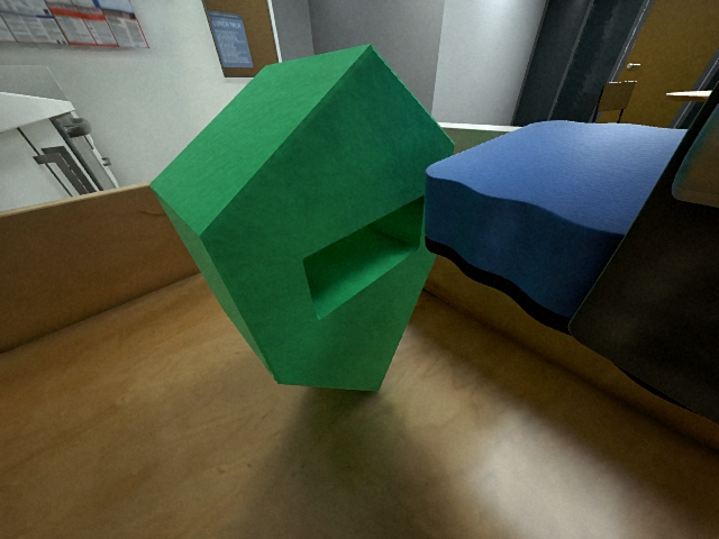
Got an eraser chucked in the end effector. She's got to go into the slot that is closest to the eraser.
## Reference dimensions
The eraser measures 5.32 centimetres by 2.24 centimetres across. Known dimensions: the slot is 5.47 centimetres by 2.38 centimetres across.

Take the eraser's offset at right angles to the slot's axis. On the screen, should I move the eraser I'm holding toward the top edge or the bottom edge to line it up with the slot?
bottom
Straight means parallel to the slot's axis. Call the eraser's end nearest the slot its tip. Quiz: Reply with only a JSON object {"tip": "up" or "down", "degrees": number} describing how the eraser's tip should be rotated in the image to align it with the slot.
{"tip": "down", "degrees": 7}
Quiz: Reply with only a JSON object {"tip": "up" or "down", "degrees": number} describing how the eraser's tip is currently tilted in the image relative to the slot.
{"tip": "up", "degrees": 7}
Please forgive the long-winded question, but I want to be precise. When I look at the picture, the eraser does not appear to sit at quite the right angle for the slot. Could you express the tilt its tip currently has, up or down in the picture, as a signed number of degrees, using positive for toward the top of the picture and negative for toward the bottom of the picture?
+7°
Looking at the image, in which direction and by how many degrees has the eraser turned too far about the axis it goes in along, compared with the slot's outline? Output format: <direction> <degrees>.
counterclockwise 6
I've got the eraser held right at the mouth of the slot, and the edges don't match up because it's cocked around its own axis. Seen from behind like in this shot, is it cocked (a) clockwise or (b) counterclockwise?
b
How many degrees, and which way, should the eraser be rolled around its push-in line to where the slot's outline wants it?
6° clockwise.
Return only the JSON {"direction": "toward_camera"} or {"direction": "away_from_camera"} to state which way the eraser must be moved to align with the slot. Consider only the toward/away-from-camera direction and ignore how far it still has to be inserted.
{"direction": "toward_camera"}
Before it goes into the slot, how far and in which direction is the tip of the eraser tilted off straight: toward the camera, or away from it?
13° away from the camera
